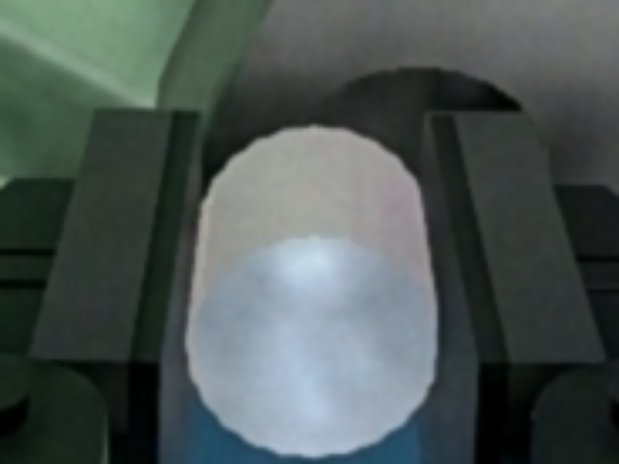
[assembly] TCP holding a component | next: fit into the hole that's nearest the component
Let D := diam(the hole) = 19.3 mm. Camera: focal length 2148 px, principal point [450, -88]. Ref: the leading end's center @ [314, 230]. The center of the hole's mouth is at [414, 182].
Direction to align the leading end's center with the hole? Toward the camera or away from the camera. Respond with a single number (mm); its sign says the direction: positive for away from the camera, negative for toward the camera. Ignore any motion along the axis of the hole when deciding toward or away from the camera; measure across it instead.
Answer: 0.4
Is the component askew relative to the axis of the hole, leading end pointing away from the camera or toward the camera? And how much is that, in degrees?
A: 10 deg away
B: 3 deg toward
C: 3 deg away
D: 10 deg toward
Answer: A
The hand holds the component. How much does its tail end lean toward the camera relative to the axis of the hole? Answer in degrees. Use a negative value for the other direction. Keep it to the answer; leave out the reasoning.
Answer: 10
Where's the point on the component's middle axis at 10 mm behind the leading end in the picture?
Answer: [314, 300]
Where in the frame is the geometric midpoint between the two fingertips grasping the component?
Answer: [308, 289]
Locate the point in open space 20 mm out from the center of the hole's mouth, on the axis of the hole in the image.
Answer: [428, 368]
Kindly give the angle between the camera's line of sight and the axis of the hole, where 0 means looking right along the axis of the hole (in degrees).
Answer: 36 deg
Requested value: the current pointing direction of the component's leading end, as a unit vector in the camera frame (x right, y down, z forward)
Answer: [-0.06, -0.31, 0.95]
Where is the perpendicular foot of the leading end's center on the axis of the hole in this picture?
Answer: [417, 230]
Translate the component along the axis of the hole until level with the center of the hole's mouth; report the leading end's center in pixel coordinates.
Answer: [314, 183]
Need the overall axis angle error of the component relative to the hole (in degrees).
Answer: 10 deg
